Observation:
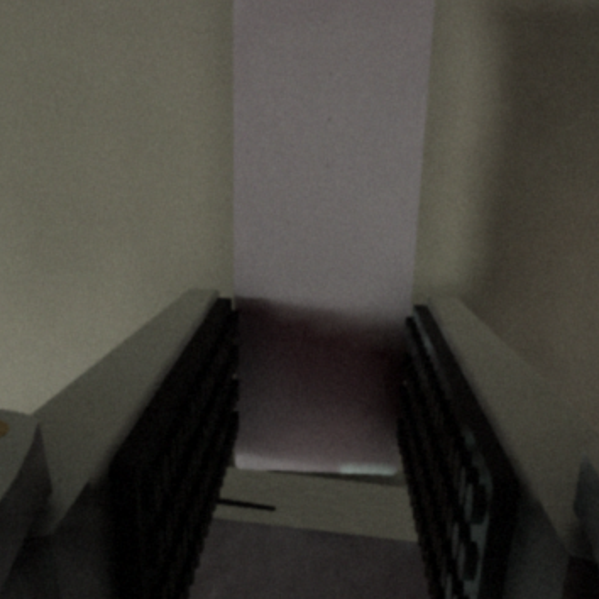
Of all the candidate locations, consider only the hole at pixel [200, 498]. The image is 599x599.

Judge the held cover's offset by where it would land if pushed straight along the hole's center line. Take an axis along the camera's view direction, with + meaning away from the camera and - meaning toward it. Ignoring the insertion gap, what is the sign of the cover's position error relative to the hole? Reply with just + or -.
-
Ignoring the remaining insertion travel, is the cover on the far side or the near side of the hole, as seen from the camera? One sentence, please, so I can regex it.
It is on the near side.
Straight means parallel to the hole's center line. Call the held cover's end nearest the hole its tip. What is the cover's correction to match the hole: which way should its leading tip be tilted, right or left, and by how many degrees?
Left, 5 degrees
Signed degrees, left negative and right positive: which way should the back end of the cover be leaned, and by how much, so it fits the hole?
+5°
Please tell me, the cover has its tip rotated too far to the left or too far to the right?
Too far to the right.
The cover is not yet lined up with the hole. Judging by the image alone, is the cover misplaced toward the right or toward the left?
Toward the right
